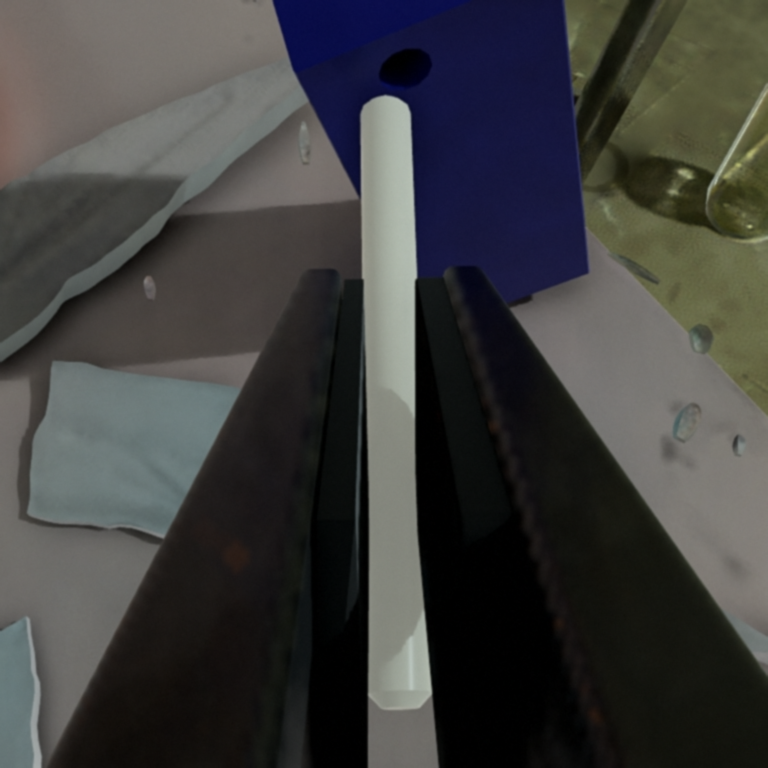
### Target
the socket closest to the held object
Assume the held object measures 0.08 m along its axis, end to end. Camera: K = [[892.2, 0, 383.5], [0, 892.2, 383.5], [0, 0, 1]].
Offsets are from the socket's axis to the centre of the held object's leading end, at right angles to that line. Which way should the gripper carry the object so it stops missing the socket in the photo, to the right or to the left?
It should carry it to the right.
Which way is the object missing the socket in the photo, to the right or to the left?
It's missing it to the left.
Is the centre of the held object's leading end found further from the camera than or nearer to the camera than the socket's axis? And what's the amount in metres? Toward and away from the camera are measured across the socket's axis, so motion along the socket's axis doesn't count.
Further, 0.0010 m
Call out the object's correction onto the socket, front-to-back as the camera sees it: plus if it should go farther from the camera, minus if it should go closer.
-1.0 mm
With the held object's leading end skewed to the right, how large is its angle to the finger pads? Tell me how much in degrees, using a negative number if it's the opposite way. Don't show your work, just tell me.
0
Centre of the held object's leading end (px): (385,105)
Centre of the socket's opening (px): (405,70)
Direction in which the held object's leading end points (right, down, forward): [-0.02, -0.91, 0.40]
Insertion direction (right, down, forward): [-0.26, -0.88, 0.41]
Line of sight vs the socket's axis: 48°
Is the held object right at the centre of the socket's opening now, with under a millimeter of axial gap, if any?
No
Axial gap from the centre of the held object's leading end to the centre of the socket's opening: 0.0037 m
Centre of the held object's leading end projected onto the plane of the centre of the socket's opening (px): (378,85)
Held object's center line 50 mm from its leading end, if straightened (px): (494,422)
